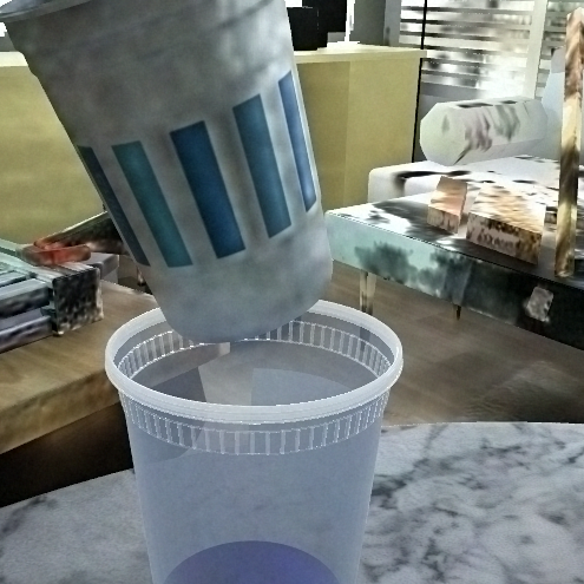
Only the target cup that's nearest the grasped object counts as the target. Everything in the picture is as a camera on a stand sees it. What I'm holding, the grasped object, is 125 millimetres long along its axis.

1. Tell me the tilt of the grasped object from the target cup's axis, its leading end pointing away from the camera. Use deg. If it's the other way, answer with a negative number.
7
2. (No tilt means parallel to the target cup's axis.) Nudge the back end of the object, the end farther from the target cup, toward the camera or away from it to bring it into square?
Away from it
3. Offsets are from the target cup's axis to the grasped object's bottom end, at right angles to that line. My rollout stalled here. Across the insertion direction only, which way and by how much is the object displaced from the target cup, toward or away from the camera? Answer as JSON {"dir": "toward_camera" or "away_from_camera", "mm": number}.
{"dir": "away_from_camera", "mm": 5.9}
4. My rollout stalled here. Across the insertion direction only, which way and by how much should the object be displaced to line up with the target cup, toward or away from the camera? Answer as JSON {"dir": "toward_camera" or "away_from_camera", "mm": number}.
{"dir": "toward_camera", "mm": 5.9}
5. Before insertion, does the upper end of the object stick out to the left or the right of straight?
left
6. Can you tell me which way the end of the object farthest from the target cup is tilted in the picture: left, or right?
Left
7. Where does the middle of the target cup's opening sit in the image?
(254, 342)
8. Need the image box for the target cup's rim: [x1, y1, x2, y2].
[110, 296, 394, 405]
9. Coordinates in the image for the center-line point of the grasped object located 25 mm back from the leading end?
(232, 242)
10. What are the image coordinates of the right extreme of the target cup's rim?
(395, 343)
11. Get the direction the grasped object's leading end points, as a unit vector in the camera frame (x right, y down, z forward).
[0.27, 0.81, 0.51]
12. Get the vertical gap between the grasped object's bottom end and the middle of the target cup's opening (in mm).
16.1
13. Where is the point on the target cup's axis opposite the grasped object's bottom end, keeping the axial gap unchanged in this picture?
(254, 304)
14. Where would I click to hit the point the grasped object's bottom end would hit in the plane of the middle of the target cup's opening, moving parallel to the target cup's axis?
(251, 337)
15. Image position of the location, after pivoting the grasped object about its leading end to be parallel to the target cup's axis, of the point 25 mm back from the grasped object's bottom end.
(251, 236)
